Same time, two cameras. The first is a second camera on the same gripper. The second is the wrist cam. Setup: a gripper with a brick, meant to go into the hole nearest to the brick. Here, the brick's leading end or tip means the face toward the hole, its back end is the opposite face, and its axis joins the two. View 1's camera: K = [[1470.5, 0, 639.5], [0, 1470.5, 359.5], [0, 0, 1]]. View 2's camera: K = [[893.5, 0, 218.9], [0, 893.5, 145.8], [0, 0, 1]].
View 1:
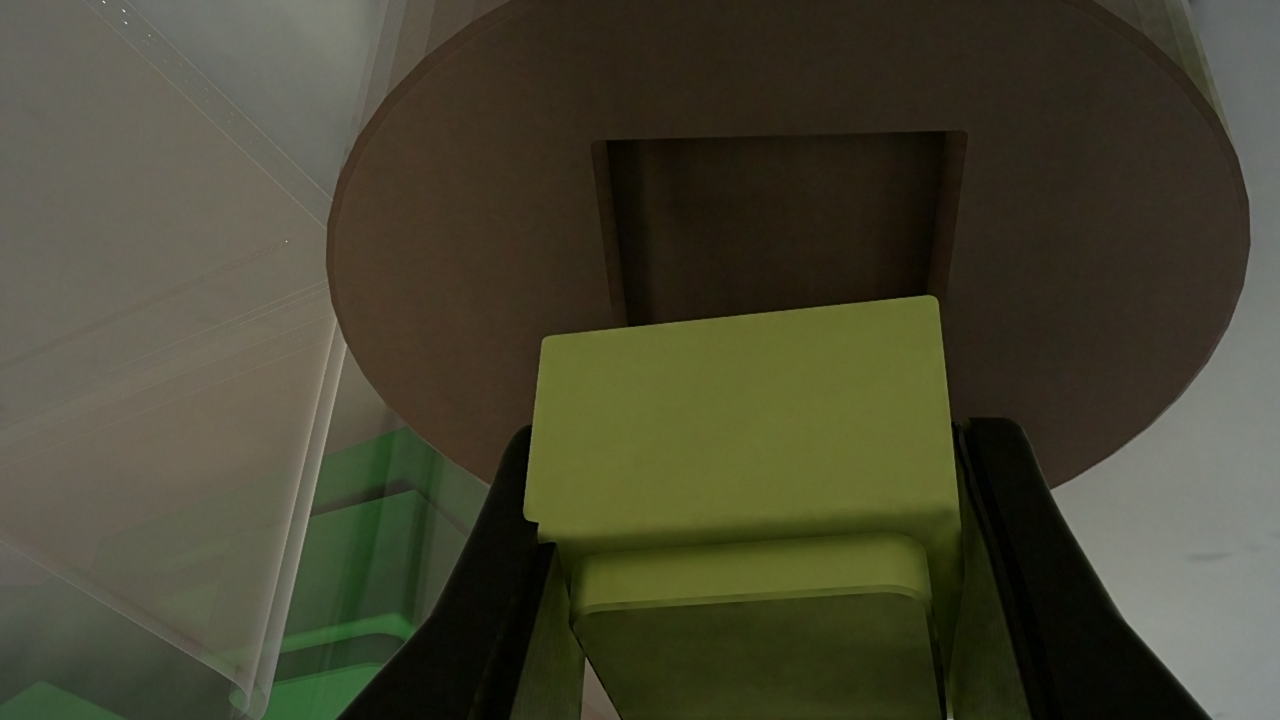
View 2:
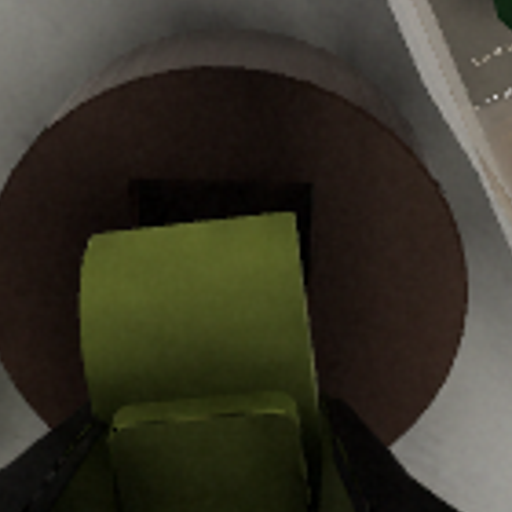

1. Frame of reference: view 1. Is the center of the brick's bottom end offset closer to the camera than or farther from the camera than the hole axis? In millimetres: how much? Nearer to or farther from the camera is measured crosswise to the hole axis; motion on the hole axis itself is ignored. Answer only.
Farther, 1 mm
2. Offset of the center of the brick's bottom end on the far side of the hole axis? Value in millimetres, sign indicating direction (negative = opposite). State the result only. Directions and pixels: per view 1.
1
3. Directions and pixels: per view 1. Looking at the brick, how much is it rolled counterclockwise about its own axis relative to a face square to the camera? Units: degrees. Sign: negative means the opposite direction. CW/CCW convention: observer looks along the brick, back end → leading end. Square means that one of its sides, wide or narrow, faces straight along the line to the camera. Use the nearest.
8
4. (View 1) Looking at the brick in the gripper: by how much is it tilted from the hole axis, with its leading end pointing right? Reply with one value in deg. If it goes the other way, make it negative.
1
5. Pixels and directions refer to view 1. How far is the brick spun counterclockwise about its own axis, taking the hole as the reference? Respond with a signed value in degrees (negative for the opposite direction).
9
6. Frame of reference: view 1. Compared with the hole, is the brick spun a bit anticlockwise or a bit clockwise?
anticlockwise
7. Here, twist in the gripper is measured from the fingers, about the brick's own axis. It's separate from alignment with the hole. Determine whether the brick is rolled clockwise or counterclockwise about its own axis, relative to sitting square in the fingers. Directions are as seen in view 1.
Counterclockwise
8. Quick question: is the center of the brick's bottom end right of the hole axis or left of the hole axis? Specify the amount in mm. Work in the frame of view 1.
0 mm
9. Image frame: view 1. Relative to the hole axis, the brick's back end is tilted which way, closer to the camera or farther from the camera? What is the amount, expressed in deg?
Farther, 1 degree
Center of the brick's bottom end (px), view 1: x=778, y=478
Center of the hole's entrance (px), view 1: x=776, y=319
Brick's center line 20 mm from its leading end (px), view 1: x=781, y=679
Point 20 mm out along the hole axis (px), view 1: x=781, y=486
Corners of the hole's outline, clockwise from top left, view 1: x=589, y=140, x=969, y=130, x=923, y=459, x=631, y=462
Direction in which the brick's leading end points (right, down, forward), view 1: [0.05, -0.79, 0.61]
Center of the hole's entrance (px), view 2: x=220, y=304
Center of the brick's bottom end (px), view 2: x=214, y=357
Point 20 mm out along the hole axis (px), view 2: x=212, y=365
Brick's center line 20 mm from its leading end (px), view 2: x=206, y=432
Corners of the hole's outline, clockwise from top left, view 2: x=127, y=177, x=315, y=182, x=305, y=420, x=135, y=412
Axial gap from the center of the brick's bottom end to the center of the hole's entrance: 19 mm
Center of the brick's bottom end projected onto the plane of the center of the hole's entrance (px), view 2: x=221, y=300
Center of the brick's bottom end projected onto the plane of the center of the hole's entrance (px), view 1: x=774, y=324
